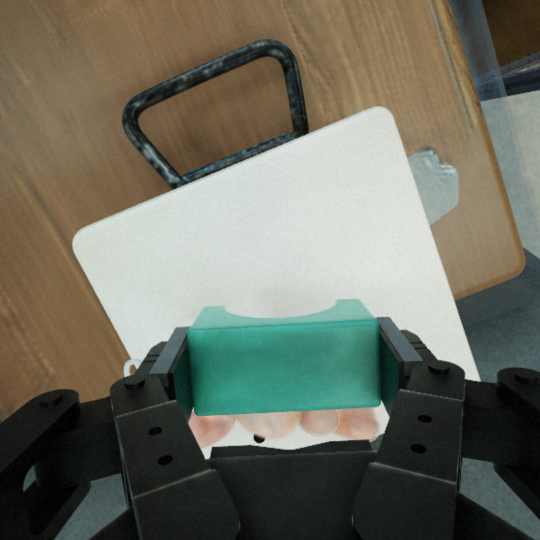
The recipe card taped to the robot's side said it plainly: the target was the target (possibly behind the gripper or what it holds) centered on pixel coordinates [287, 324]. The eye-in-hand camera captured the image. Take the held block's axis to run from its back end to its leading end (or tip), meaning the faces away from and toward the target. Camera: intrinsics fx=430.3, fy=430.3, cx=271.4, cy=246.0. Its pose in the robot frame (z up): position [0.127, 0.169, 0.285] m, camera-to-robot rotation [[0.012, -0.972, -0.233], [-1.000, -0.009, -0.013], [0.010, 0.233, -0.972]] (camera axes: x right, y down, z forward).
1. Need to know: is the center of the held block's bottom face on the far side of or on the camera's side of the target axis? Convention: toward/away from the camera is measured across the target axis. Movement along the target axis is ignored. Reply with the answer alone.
camera's side
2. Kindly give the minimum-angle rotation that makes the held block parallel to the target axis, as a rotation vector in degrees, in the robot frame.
[1, -7, 0]
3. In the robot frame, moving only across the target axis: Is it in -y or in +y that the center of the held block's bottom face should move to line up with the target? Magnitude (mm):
-y, 4 mm
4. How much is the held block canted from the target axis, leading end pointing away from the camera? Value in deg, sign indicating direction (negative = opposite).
7
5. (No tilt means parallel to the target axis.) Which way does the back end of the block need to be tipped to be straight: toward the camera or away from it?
The back end needs to be tipped away from the camera.
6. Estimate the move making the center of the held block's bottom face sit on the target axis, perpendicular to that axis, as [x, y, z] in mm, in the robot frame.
[-8.5, -3.6, 0.0]
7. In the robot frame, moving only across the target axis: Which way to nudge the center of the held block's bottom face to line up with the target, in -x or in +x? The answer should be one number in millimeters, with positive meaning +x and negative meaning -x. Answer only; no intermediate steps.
-9
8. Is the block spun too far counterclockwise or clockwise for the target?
Clockwise
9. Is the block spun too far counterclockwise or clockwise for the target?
Clockwise
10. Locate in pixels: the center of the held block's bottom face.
(282, 338)
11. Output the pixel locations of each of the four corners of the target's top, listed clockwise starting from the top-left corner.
(63, 237), (388, 99), (489, 403), (207, 503)
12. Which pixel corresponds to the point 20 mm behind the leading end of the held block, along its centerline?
(284, 358)
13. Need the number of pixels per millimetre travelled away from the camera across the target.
2.0
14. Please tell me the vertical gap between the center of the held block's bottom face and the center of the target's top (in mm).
32 mm
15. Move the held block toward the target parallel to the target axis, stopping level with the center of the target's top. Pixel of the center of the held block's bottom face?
(280, 307)
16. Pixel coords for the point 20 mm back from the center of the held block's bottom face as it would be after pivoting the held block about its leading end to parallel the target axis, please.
(284, 364)
